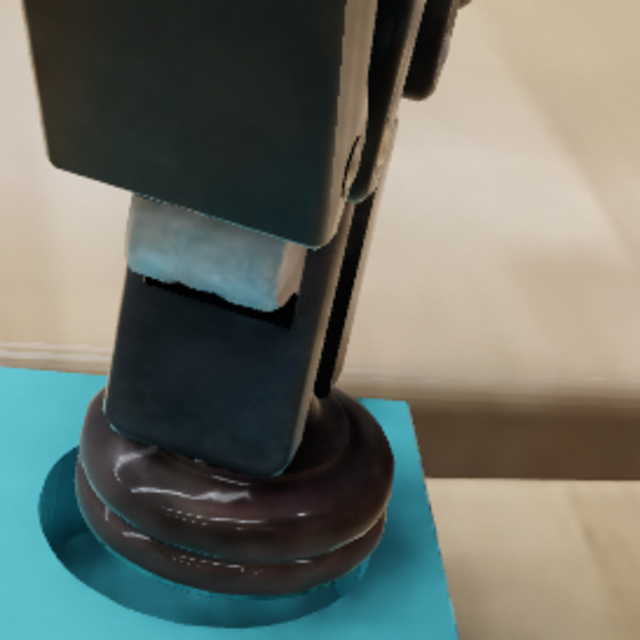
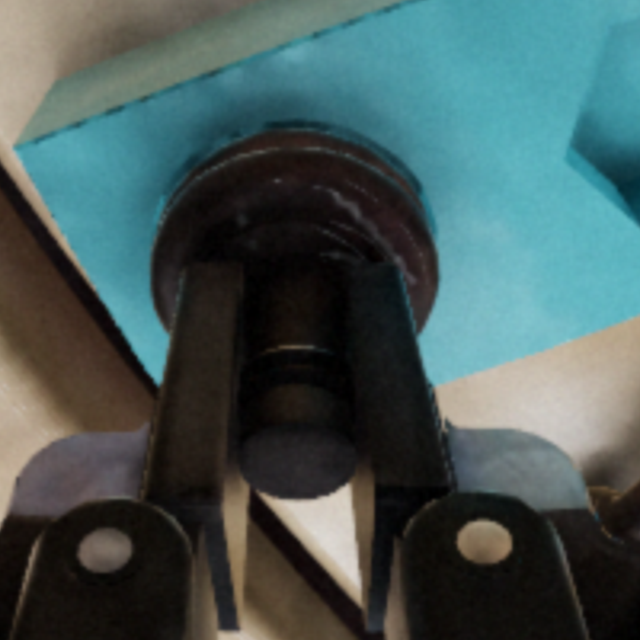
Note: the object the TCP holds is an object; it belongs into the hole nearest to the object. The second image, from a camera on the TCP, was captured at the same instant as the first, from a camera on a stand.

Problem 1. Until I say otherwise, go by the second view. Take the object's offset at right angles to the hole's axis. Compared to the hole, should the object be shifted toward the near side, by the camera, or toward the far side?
Toward the far side, 2.5 mm.
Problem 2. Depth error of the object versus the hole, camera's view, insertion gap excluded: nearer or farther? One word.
nearer
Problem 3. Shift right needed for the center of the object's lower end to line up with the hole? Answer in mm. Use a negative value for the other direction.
0.0
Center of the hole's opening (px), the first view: (206, 517)
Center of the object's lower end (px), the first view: (229, 506)
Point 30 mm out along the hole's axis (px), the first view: (243, 302)
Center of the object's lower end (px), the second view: (293, 247)
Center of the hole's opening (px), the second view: (294, 252)
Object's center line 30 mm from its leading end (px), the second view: (296, 406)
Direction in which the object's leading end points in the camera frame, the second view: [0.00, -0.43, 0.90]
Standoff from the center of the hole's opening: 2.4 mm
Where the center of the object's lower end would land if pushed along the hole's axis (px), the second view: (293, 237)
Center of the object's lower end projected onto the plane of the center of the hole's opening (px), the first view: (226, 523)
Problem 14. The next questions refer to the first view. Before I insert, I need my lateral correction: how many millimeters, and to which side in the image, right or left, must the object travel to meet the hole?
2.4 mm, left
